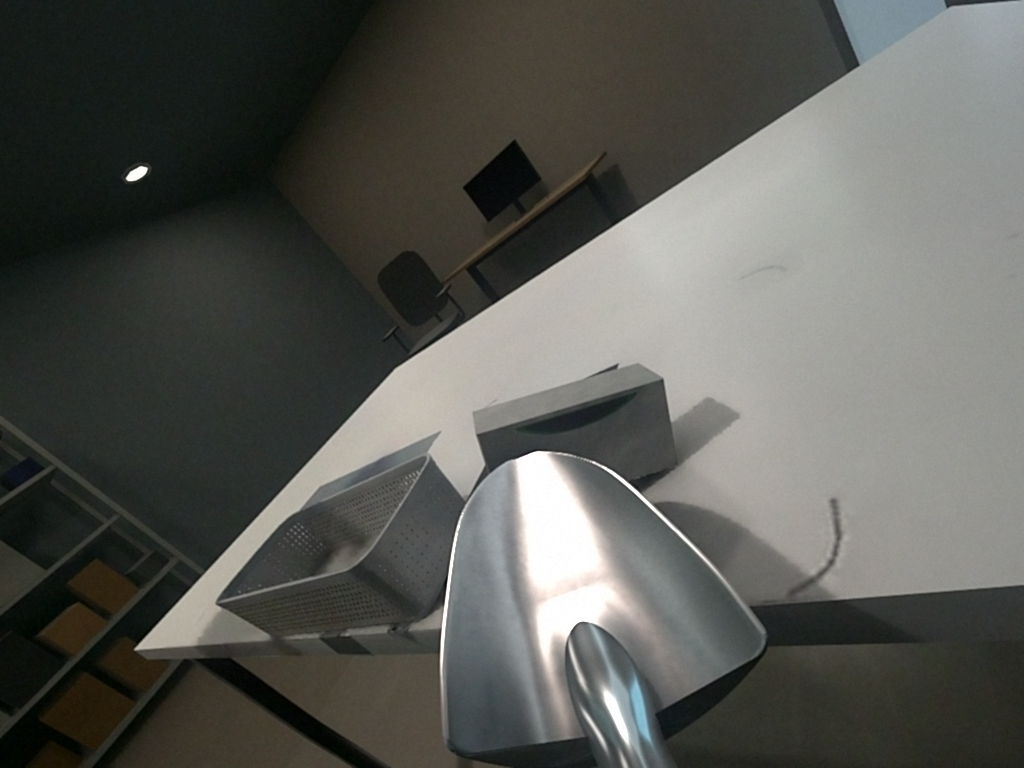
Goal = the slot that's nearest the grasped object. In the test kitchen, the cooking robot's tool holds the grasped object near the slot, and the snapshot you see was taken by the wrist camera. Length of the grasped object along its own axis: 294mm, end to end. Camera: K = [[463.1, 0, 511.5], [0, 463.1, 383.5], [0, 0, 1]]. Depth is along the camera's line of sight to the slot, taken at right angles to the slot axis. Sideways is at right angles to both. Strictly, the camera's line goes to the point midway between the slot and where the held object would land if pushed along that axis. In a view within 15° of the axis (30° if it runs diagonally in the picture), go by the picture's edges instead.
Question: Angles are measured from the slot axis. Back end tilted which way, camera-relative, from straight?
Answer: Away from the camera.
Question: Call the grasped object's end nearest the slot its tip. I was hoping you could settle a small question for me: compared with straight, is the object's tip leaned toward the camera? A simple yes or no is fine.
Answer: Yes
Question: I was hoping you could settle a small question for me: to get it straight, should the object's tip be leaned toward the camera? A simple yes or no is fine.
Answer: No
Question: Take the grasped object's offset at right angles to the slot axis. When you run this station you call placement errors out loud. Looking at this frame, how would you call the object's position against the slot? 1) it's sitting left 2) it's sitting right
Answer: 1
